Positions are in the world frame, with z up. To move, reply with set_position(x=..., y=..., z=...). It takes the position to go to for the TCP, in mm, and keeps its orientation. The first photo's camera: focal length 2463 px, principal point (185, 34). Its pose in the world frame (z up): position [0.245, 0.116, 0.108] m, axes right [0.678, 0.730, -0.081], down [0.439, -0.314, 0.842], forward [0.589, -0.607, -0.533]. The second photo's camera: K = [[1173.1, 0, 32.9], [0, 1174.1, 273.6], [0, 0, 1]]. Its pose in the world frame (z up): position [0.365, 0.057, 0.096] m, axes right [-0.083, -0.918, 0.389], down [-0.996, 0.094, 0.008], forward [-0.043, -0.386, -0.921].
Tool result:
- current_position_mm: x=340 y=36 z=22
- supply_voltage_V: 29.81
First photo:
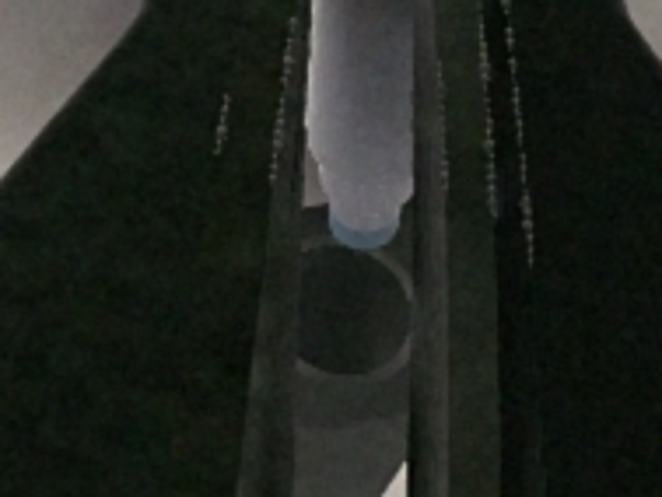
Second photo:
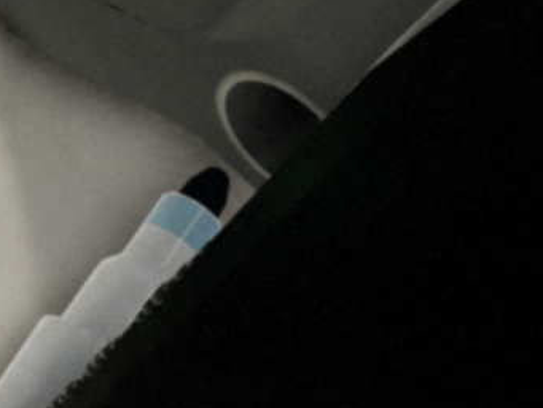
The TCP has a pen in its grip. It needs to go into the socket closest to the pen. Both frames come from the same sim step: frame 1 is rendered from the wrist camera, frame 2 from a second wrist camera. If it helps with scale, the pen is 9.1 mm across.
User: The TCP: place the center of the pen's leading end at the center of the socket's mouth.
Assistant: set_position(x=342, y=33, z=26)

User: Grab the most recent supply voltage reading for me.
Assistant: 29.81 V
